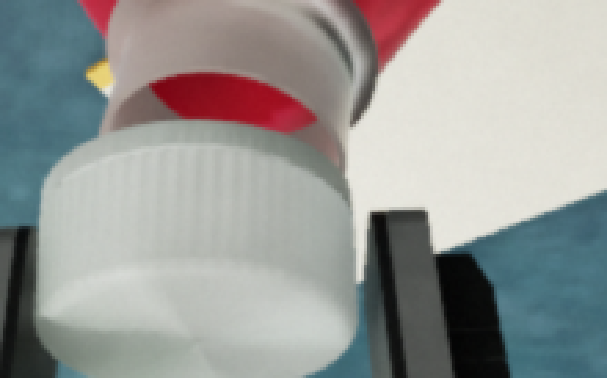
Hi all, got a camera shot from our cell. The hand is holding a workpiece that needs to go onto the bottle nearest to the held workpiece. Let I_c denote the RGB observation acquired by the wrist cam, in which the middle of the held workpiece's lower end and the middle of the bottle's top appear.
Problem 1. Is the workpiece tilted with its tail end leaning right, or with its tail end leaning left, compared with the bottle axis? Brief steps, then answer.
Leading end at [197, 206]
10 mm back along its center line: [197, 274]
If it were straight, that would be at [185, 265]
The difference has a component of 13.3 px right
At about 7.87 px/mm, that's 13.3 / 7.87 = 1.7 mm
Its tail end leans asin(1.7 / 10) = 10° that way, so its leading end points left
Answer: right
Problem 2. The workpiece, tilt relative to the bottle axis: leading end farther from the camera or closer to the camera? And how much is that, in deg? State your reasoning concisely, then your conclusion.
If it were straight, the workpiece would be seen about 50° from end-on
It's seen about 60° from end-on
Its tail end leans 60 - 50 = 10° farther from the camera, so its leading end points closer to the camera
Answer: closer, 10°
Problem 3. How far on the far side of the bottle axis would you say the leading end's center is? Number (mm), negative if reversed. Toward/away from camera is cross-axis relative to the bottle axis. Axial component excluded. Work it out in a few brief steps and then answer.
Leading end at [197, 206], bottle at [221, 162]
Gap along the axis ≈ 8.9 mm
Pushed straight on, it lands at [207, 158]
Its miss has a component of 1.2 px closer to the camera
Scale that way ≈ 4.98 px/mm
Offset = 1.2 / 4.98 = 0.2 mm
Answer: -0.2
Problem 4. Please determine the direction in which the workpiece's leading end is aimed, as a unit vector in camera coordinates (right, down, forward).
[-0.01, -0.88, 0.48]
